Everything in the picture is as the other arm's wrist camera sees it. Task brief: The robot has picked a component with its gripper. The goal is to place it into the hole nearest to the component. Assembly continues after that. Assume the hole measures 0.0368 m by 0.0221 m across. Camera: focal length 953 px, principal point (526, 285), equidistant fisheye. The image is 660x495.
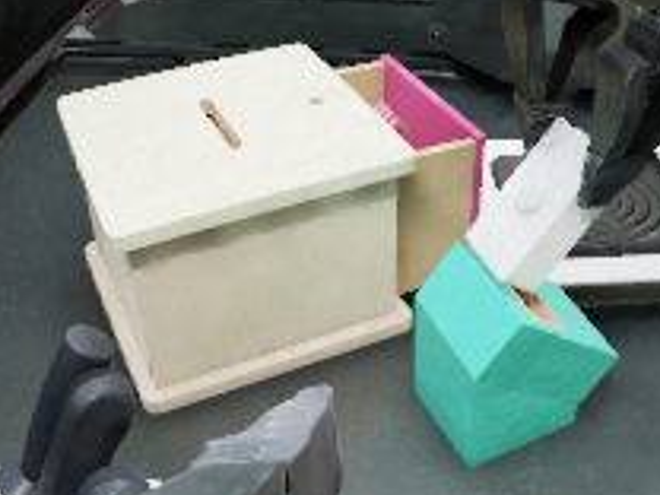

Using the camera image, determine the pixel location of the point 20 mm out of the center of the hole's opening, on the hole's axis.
(556, 263)

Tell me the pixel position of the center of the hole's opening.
(528, 296)

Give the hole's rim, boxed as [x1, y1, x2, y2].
[493, 265, 564, 327]

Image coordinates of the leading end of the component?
(497, 265)

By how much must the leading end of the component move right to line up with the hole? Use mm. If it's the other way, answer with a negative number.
+20

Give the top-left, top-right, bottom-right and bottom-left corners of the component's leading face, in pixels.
(464, 236), (493, 249), (530, 296), (501, 283)

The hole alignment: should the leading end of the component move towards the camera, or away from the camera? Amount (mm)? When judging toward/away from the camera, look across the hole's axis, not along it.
Can't tell exactly from this view: somewhere between 5 mm towards and 18 mm away. A closer look or another angle would help.

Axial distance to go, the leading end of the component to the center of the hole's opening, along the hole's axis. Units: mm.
1 mm

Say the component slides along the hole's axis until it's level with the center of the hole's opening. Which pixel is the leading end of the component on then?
(495, 268)
